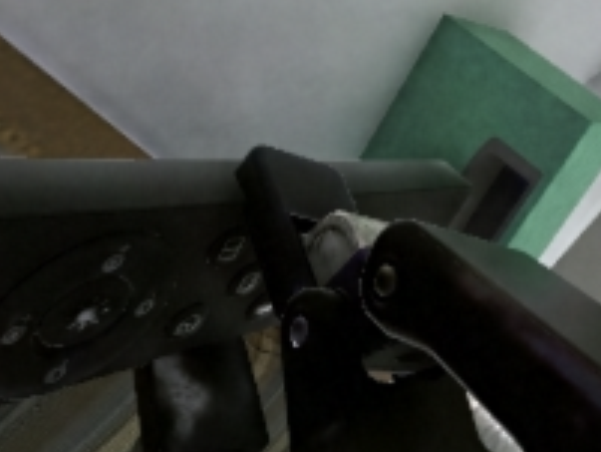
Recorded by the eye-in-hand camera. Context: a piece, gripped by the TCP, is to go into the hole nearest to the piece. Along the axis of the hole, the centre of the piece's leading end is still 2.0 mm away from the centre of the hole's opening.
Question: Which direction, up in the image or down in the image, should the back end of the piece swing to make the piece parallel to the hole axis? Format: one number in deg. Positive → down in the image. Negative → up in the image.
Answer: 2.9

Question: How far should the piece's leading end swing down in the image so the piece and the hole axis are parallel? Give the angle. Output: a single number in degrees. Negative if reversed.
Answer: -2.9

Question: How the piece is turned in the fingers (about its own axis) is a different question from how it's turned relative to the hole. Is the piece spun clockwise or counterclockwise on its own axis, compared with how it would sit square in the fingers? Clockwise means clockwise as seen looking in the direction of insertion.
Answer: counterclockwise

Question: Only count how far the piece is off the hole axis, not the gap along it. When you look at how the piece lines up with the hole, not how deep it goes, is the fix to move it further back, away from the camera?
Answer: No

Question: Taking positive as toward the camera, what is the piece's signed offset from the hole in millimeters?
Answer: -14.7 mm
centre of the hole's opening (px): (471, 218)
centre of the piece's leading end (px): (425, 221)
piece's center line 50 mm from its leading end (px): (317, 236)
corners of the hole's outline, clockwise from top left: (485, 146), (530, 182), (457, 289), (417, 252)
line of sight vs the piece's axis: 31.6°
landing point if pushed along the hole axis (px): (428, 220)
